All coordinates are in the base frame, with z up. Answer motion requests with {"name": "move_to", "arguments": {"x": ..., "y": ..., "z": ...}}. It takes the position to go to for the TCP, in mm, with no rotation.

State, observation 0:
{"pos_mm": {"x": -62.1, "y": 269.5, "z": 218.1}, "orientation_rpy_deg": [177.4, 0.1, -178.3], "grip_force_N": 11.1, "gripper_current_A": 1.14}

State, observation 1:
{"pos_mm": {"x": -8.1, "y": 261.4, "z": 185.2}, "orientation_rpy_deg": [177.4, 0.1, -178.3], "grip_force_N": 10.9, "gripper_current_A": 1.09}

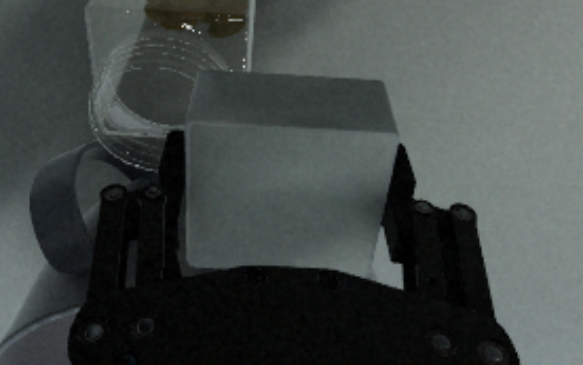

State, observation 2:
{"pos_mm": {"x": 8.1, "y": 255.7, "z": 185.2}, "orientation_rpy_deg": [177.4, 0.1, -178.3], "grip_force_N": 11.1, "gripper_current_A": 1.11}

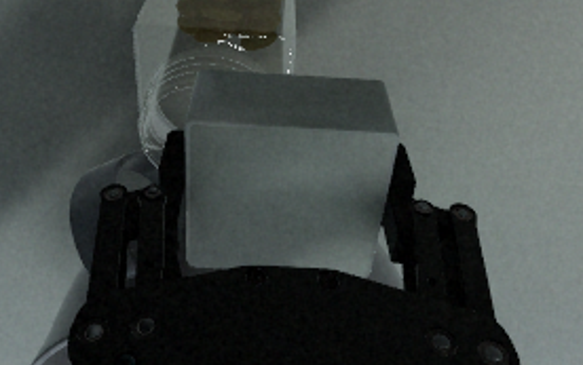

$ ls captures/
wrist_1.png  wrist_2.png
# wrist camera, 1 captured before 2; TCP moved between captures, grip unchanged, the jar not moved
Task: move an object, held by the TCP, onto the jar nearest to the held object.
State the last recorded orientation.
[177.4, 0.1, -178.3]
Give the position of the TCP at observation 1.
{"x": -8.1, "y": 261.4, "z": 185.2}
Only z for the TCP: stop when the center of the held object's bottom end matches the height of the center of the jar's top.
{"name": "move_to", "arguments": {"x": 8.1, "y": 255.7, "z": 180.8}}
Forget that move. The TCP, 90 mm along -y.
{"name": "move_to", "arguments": {"x": 8.1, "y": 165.7, "z": 185.2}}
